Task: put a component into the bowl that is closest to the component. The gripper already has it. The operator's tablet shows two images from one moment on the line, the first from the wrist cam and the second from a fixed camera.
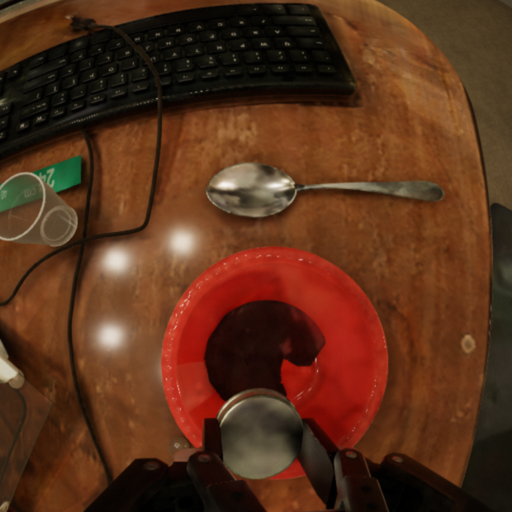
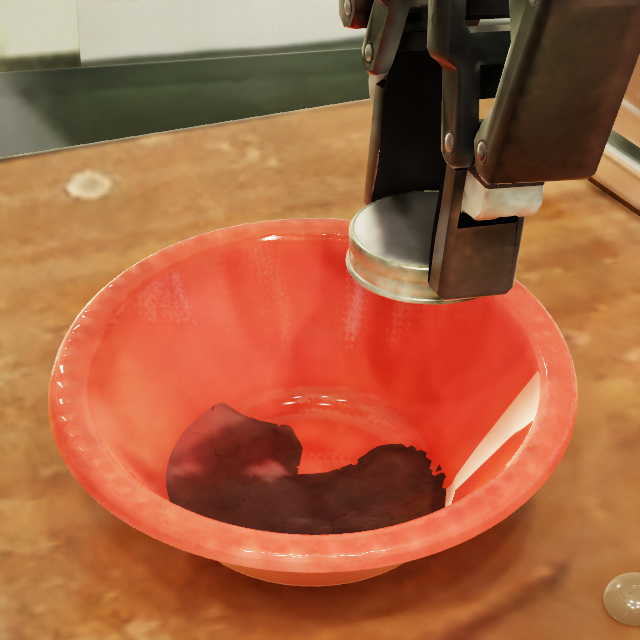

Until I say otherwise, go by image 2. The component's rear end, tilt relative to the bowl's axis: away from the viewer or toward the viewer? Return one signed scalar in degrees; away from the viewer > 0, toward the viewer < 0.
+9
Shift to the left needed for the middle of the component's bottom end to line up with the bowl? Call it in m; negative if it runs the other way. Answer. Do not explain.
+0.0312
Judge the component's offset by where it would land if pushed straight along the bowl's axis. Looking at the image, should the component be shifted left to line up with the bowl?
Yes
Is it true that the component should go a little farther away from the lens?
Yes
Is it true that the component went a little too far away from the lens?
No
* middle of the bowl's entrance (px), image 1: [279, 367]
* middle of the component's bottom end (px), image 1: [257, 432]
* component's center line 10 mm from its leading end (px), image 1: [260, 438]
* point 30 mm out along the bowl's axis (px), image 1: [284, 373]
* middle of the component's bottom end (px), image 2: [430, 262]
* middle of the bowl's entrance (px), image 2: [311, 369]
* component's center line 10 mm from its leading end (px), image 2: [431, 229]
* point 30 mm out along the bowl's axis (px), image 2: [313, 286]
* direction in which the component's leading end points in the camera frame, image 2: [0.01, 0.85, 0.52]
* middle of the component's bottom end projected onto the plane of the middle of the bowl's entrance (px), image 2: [423, 377]
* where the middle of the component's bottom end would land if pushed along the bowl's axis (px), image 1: [256, 412]
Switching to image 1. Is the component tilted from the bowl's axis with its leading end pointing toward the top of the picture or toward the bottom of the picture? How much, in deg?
up, 2°
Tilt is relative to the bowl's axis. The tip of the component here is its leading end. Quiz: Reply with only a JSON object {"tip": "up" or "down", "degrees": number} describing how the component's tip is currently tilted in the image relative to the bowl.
{"tip": "up", "degrees": 2}
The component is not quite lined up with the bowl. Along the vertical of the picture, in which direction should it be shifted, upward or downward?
Upward
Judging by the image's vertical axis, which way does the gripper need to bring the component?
Up
